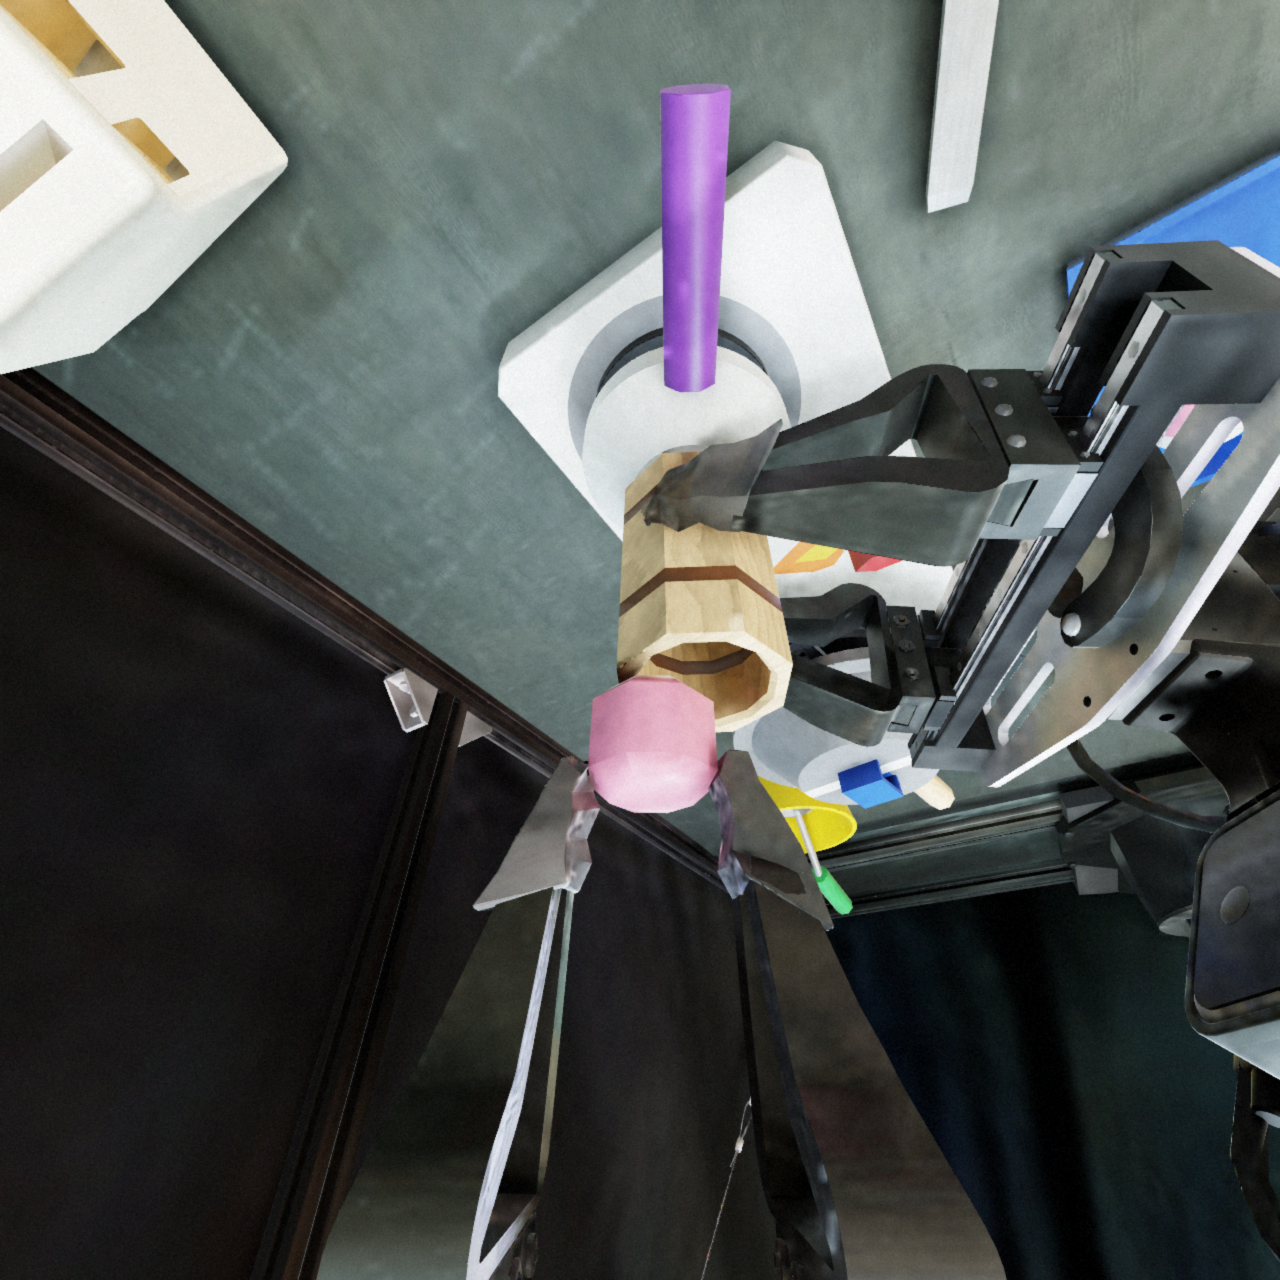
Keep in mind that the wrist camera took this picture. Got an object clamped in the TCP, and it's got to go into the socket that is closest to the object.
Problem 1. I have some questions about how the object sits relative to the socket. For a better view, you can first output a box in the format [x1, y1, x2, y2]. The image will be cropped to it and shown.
[490, 470, 920, 900]
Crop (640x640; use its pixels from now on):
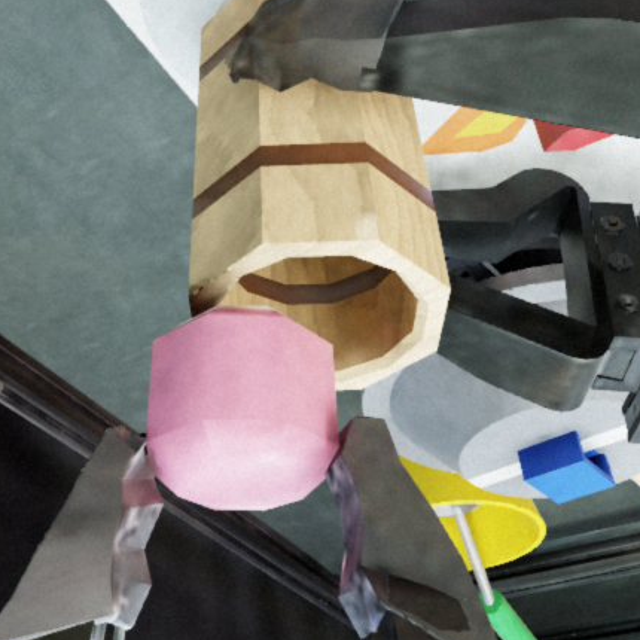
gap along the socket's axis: 6 mm

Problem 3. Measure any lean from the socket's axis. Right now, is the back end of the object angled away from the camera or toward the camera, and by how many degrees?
Away from the camera, 5.9 degrees

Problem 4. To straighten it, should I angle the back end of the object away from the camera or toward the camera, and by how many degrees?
Toward the camera, 5.9 degrees

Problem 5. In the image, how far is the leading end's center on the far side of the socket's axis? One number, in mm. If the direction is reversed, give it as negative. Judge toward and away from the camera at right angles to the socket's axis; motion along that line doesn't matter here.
-7

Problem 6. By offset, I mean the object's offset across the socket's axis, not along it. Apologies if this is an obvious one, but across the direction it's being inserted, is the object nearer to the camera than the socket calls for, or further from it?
nearer
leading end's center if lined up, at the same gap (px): (319, 356)
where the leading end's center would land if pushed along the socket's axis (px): (241, 303)
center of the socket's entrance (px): (316, 325)
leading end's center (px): (241, 335)
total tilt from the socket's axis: 5.9°
